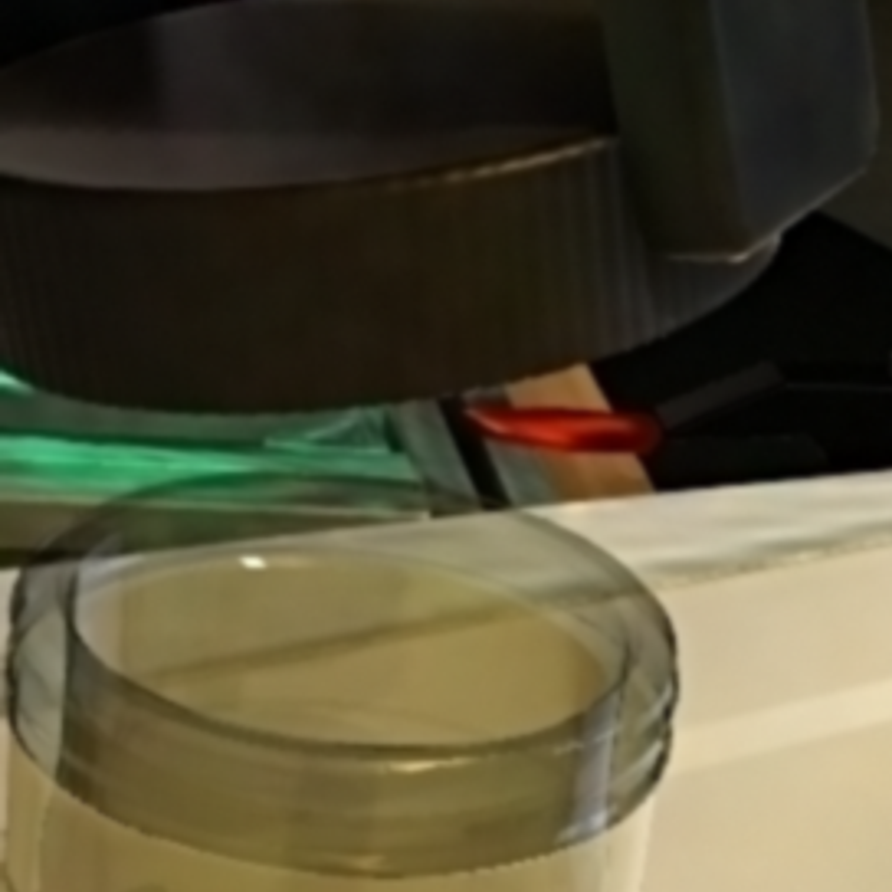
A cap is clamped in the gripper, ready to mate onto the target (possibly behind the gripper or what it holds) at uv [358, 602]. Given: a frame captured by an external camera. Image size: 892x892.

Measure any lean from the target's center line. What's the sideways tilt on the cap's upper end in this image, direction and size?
Left, 15°
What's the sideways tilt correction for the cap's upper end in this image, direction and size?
Right, 15°
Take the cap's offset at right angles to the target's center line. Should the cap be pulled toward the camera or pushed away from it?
pushed
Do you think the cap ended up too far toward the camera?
Yes
